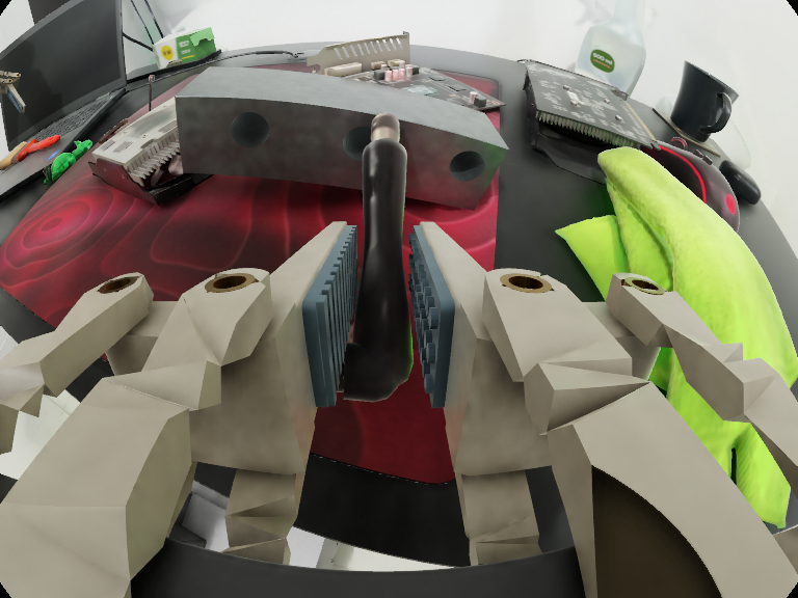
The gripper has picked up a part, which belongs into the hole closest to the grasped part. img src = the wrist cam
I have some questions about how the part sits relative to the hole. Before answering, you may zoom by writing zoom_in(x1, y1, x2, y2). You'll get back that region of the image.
zoom_in(260, 0, 470, 210)
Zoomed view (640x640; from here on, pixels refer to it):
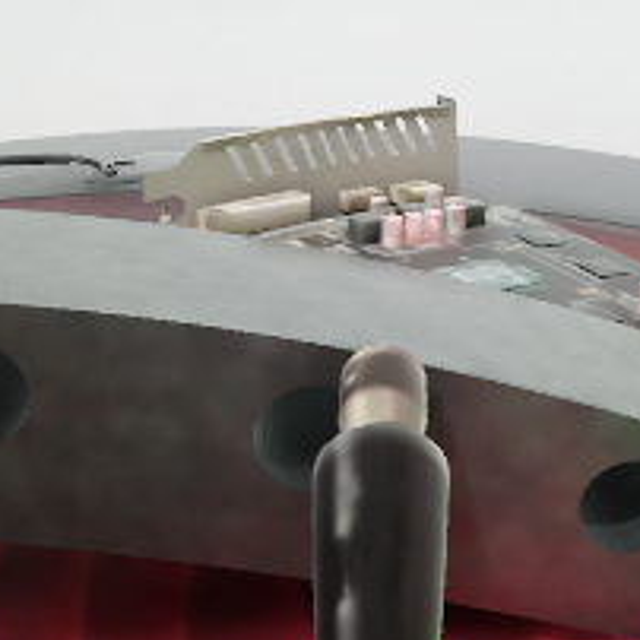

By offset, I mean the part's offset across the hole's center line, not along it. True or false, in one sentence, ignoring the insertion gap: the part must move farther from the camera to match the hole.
True, it must move farther from the camera.

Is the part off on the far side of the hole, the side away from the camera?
No

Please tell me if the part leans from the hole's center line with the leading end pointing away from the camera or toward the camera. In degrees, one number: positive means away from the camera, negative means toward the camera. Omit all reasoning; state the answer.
-8

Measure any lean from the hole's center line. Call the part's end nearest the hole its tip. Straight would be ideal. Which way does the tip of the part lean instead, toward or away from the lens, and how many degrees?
Toward the lens, 8°

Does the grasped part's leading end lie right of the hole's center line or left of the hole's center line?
Right

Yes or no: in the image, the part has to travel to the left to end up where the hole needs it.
Yes
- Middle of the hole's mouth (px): (315, 439)
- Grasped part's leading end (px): (383, 371)
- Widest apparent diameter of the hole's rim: 124 px
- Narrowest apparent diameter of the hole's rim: 105 px
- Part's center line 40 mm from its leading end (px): (375, 570)
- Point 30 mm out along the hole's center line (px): (316, 556)
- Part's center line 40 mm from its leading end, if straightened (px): (404, 529)
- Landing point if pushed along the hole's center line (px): (382, 363)
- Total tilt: 9 degrees
